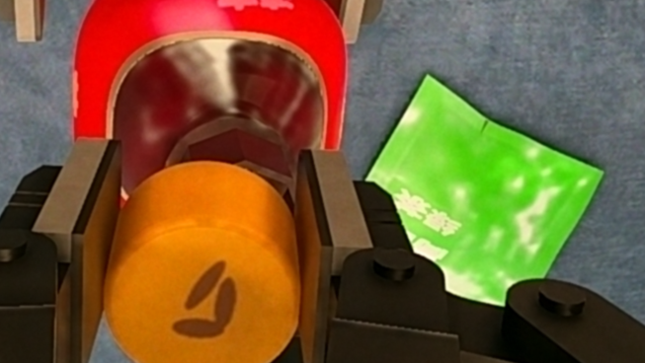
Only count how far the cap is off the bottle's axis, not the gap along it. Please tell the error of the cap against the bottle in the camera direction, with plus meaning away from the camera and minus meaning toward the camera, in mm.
-5.7 mm
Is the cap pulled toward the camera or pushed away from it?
pulled
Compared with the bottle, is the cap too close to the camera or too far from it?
Too close
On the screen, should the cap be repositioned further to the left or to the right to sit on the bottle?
It should be repositioned further to the right.
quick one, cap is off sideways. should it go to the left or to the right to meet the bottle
to the right
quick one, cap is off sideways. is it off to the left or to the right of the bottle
to the left
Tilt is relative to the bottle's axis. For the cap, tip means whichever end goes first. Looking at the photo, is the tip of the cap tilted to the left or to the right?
To the right.
